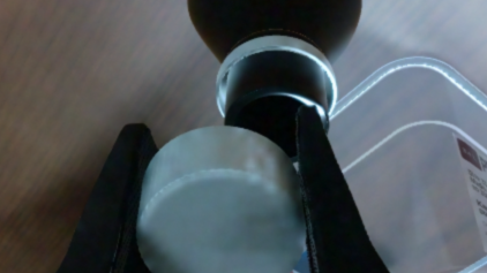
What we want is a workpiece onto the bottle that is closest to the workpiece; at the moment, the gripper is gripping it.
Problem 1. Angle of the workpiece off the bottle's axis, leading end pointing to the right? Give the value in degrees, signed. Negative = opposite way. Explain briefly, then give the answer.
Leading end at (221, 193)
10 mm back along its center line: (221, 226)
If it were straight, that would be at (218, 234)
The difference has a component of 3.0 px to the right
At about 5.54 px/mm, that's 3.0 / 5.54 = 0.5 mm
Its tail end leans asin(0.5 / 10) = 3° that way, so its leading end points to the left
Answer: -3
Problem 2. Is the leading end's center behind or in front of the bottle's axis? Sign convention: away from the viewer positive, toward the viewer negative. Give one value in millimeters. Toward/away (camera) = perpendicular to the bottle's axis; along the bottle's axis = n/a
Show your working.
Leading end at (221, 193), bottle at (276, 128)
Gap along the axis ≈ 29.1 mm
Pushed straight on, it lands at (227, 101)
Its miss has a component of 26.1 px toward the viewer
Scale that way ≈ 3.35 px/mm
Offset = 26.1 / 3.35 = 7.8 mm
Answer: -7.8
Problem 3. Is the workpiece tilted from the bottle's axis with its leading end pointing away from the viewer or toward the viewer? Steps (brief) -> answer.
Leading end at (221, 193)
10 mm back along its center line: (221, 226)
If it were straight, that would be at (218, 234)
The difference has a component of 6.7 px toward the viewer
At about 3.74 px/mm, that's 6.7 / 3.74 = 1.8 mm
Its tail end leans asin(1.8 / 10) = 10° that way, so its leading end points away from the viewer
Answer: away
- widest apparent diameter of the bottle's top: 106 px
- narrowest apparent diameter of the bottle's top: 80 px
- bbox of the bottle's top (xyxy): [223, 86, 329, 167]
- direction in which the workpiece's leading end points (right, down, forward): [0.01, -0.43, 0.90]
